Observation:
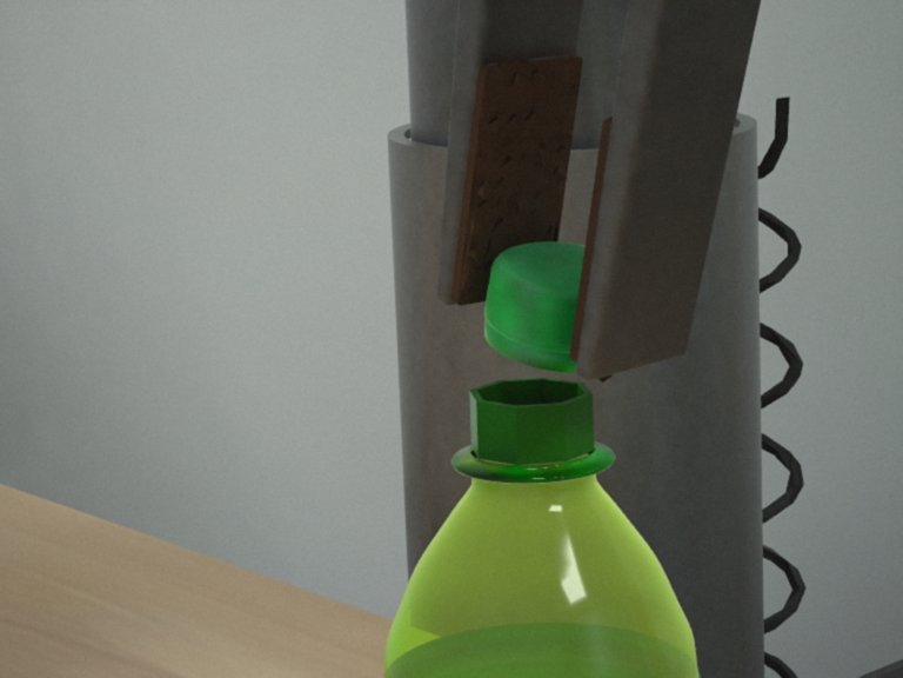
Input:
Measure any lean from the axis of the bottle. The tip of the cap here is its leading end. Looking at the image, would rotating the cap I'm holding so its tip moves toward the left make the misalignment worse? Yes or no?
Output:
Yes
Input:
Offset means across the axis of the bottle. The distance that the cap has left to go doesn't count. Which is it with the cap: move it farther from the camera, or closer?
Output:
Move it farther from the camera, 5.2 mm.
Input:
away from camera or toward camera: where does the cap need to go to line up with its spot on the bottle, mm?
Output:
away from camera, 5.2 mm
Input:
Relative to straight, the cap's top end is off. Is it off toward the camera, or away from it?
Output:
toward
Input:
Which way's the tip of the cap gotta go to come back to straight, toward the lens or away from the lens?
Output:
Toward
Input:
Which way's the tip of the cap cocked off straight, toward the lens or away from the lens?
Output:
Away
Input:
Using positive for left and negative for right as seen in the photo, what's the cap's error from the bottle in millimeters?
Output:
-5.8 mm
